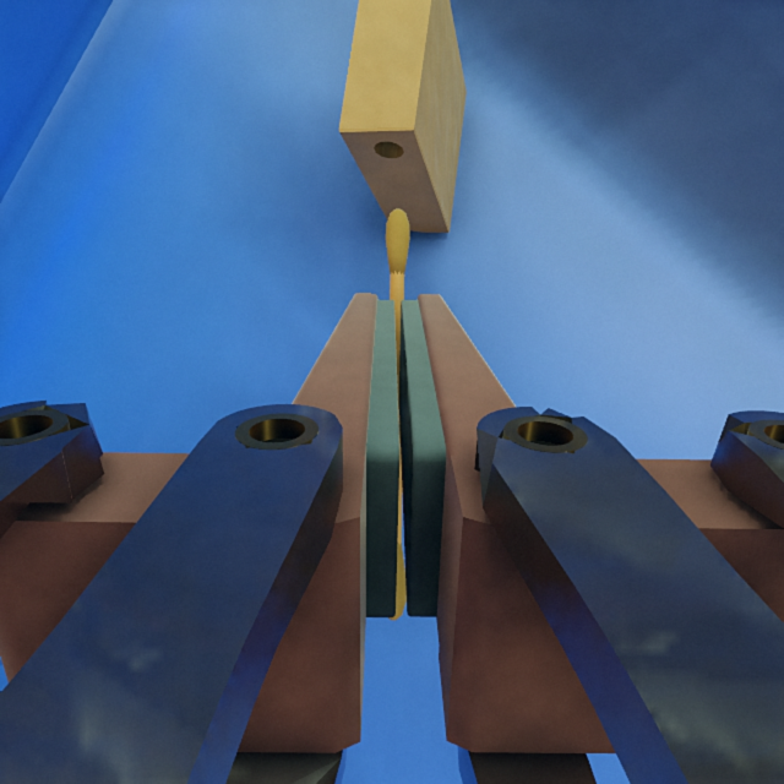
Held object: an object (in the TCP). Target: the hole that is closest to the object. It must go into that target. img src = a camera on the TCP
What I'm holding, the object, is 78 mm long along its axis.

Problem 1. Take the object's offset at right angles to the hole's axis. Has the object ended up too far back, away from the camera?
No
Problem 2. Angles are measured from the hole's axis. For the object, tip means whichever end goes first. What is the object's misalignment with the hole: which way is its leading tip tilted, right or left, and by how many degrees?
Left, 7 degrees
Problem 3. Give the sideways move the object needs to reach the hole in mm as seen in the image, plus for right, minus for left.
-3 mm
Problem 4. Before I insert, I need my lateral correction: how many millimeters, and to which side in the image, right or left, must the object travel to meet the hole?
3 mm, left
